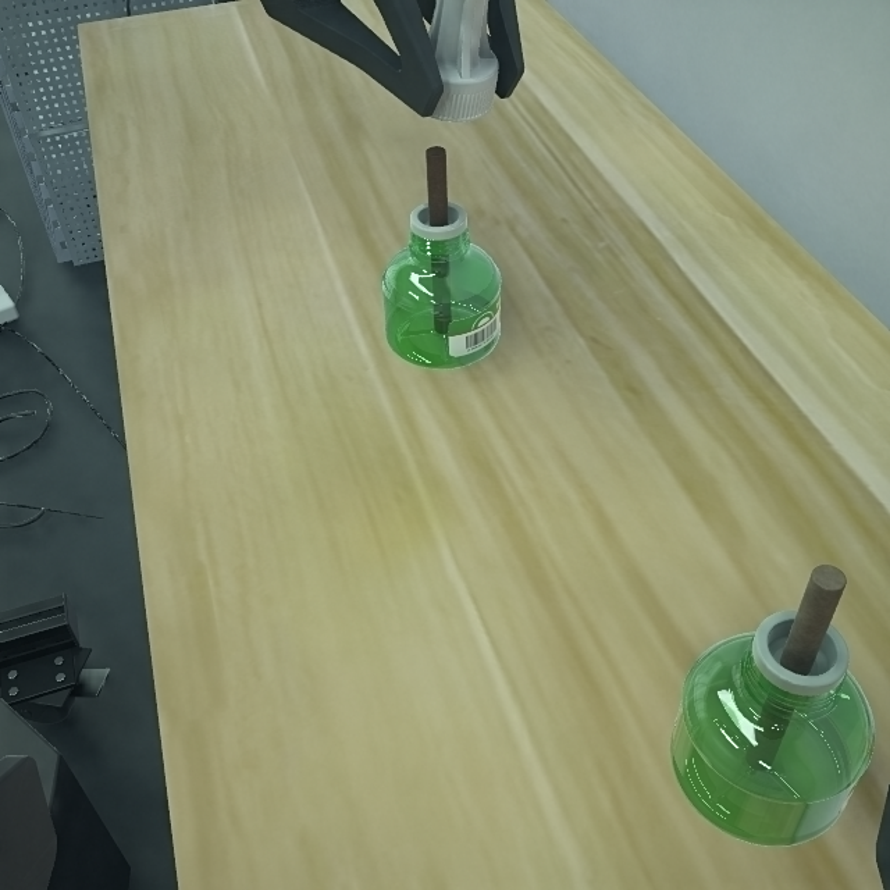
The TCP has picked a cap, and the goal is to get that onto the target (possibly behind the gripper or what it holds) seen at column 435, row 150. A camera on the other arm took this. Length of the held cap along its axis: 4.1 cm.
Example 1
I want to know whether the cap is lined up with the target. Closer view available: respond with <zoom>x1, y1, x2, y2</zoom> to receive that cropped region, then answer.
<zoom>280, 0, 500, 220</zoom>
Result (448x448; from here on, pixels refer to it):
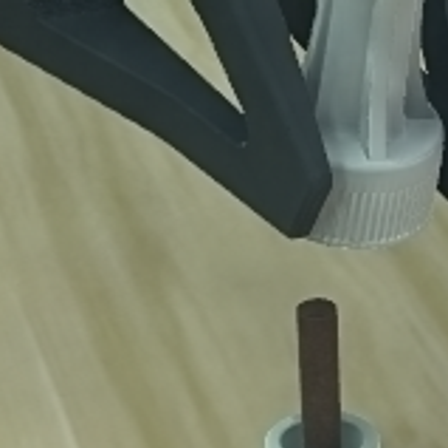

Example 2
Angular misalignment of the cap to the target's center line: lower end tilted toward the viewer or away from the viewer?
Away

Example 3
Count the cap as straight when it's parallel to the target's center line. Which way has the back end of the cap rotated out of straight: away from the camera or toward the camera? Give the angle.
Toward the camera, 6°

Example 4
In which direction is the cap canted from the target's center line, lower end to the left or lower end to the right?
Left

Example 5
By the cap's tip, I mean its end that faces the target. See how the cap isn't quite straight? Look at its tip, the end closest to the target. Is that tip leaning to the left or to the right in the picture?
Left

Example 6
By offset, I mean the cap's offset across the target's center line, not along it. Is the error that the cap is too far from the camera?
No

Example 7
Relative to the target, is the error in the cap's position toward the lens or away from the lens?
Toward the lens

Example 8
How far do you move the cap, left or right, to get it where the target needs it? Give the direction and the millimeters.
5.1 mm left

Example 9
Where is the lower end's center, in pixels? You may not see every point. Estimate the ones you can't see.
(343, 197)

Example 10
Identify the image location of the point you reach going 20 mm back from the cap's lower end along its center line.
(360, 80)

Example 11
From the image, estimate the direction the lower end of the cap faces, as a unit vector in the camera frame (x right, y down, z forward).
[-0.12, 0.63, 0.77]

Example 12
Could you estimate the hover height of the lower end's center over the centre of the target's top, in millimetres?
23.5

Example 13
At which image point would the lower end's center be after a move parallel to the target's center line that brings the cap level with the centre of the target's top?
(347, 331)

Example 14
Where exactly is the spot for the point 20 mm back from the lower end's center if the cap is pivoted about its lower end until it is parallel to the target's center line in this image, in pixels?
(340, 72)

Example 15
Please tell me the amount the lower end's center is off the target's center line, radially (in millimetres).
10.1
